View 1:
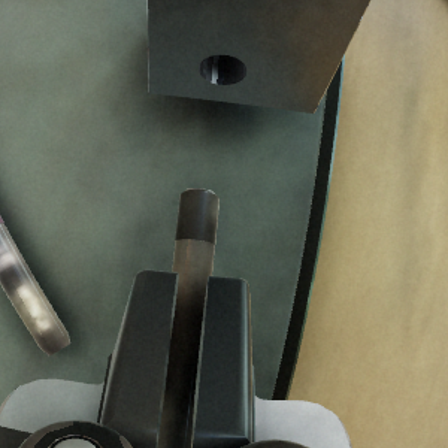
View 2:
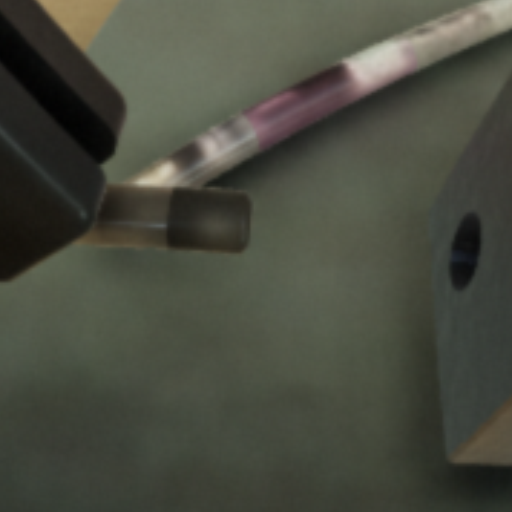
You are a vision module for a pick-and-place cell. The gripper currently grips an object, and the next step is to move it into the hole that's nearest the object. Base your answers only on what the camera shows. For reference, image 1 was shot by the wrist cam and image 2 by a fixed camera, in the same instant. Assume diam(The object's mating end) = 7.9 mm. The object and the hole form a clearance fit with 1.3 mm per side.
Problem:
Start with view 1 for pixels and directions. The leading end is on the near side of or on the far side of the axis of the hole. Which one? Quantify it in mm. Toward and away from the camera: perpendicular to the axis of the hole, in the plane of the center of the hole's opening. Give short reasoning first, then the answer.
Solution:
View 1: leading end at (199, 192), hole at (222, 70)
View 2: leading end at (251, 223), hole at (464, 251)
Let g be the gap along the axis, d the offset away from view 1's camera, and s the offset to the right in view 1
s ≈ -2.6 mm
In view 1 it looks 24.1 mm out along the axis: 0.78 g + 0.62 d + 0.01 s = 24.1
In view 2 it looks 0.9 mm across the axis (down is positive): 0.67 d + 0.74 s = 0.9
Solving: g = 27.6 mm, d = 4.2 mm
Answer: Far side, 4.2 mm
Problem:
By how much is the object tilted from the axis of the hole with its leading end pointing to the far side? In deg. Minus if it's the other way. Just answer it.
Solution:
-7
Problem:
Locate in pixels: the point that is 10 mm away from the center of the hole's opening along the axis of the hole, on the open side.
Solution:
(220, 108)
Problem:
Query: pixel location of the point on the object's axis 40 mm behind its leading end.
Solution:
(178, 398)
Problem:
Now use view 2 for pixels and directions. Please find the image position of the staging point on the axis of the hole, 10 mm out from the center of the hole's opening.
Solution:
(391, 238)
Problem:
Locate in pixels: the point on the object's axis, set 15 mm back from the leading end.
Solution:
(138, 216)
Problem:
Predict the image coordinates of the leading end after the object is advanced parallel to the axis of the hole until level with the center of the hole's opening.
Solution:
(451, 255)
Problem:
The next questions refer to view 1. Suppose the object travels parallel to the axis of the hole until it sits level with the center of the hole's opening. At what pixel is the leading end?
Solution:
(210, 81)
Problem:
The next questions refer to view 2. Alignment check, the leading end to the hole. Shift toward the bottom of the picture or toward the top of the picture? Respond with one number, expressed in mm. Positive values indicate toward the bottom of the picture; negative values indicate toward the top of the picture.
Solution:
-0.9
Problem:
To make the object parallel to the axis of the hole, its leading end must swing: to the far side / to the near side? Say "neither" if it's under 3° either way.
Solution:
Far side
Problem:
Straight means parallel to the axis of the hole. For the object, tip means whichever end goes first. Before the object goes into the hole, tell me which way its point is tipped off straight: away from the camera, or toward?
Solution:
Toward
